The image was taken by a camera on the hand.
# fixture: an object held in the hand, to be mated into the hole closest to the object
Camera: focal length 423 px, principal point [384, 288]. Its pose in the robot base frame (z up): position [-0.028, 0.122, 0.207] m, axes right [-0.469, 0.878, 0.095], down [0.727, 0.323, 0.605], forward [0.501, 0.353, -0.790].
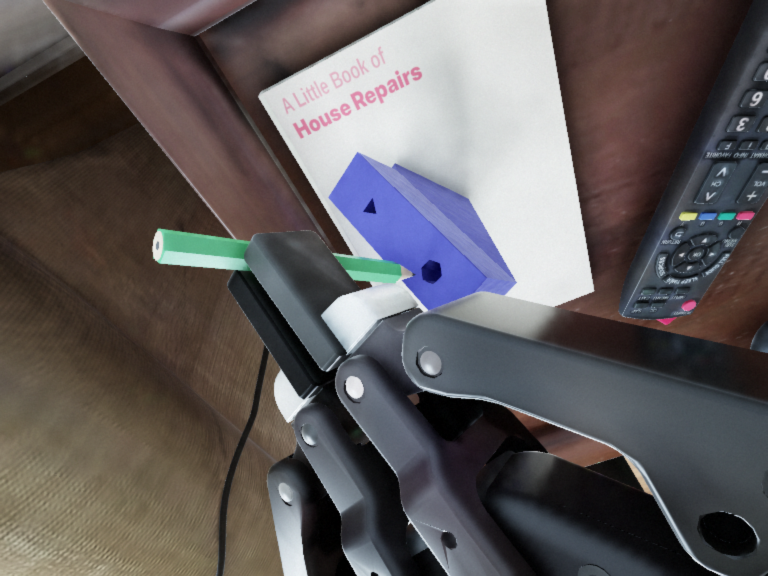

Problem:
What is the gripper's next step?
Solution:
Swing the object's tail end 8° closer to the camera, pivoting on its leading end. Move the object 2 mm up in the image and 6 mm closer to the camera. Then push it straight in.

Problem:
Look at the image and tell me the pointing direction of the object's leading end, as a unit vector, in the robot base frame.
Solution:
[0.07, 0.88, -0.47]

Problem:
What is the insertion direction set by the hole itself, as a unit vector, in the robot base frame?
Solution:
[0.16, 0.81, -0.56]

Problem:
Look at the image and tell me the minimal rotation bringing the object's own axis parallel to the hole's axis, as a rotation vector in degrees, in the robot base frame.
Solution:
[-6, -2, -5]

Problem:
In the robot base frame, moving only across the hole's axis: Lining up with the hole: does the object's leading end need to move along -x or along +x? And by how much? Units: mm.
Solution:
5 mm -x

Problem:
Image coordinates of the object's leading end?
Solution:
[415, 274]

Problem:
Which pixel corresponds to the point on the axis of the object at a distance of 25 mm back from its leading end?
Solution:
[364, 269]

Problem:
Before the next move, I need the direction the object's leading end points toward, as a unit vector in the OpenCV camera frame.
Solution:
[0.70, 0.05, 0.71]

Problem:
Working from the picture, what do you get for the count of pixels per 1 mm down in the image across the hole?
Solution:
2.8

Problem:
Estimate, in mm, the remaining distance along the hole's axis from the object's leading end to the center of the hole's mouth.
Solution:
1 mm

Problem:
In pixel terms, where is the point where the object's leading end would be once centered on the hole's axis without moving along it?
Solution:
[429, 271]

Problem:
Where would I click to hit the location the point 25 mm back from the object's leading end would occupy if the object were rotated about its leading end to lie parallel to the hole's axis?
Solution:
[373, 269]

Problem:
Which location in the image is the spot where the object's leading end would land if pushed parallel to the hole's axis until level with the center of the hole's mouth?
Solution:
[417, 275]
